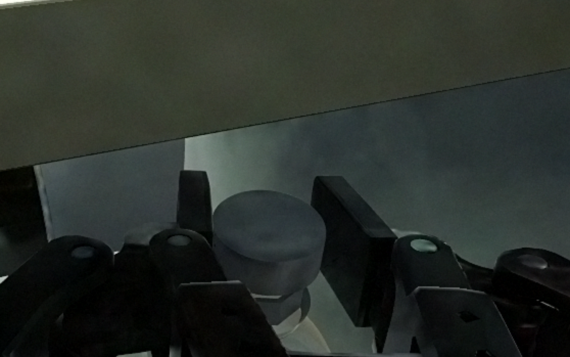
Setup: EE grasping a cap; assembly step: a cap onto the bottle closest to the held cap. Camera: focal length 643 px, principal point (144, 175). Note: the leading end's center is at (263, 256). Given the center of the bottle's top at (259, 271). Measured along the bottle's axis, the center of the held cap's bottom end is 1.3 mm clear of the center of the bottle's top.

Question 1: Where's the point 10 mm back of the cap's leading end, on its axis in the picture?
(268, 226)

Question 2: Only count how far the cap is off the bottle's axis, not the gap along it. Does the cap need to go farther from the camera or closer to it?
Closer to the camera, by 4.1 mm.

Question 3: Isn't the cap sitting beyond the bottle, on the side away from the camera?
Yes

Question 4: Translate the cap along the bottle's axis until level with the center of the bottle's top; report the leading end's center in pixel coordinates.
(263, 260)

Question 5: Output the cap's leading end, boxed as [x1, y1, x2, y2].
[208, 222, 319, 296]

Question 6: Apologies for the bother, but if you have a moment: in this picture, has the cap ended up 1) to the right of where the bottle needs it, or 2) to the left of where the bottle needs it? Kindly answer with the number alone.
1

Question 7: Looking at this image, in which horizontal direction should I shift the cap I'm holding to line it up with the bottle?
To the left.

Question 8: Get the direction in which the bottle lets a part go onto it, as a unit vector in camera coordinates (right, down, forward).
[0.01, 0.82, 0.58]

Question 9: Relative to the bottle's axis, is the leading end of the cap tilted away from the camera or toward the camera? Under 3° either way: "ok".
ok

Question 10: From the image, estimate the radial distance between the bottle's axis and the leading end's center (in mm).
4.2 mm
